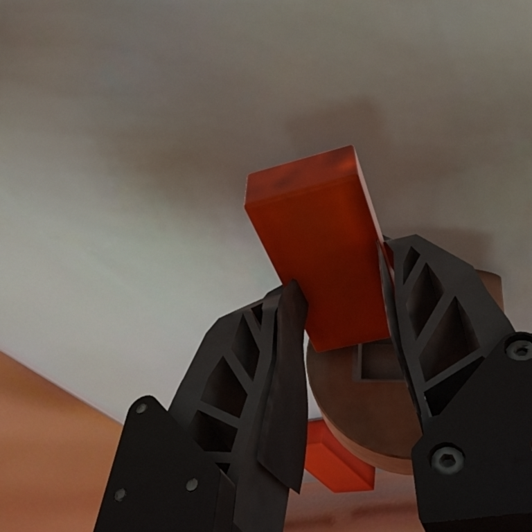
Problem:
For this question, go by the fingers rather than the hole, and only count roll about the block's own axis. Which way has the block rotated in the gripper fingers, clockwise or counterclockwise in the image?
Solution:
Counterclockwise
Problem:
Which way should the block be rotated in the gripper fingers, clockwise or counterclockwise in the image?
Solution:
Clockwise
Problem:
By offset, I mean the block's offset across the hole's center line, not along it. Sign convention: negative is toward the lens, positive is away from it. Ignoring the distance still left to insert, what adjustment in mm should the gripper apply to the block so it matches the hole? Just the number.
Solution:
-7.5
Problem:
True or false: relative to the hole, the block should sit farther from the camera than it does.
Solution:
False
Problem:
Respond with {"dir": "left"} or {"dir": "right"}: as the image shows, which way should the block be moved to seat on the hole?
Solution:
{"dir": "right"}
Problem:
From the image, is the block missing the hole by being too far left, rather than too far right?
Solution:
Yes
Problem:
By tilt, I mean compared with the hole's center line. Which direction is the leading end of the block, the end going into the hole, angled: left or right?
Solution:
right
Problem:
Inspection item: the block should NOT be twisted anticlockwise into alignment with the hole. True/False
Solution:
True
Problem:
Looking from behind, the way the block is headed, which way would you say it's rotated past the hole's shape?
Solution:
Counterclockwise.
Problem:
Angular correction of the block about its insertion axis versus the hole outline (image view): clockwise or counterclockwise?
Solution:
clockwise
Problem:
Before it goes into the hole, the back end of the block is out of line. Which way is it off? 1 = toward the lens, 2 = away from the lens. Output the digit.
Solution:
2
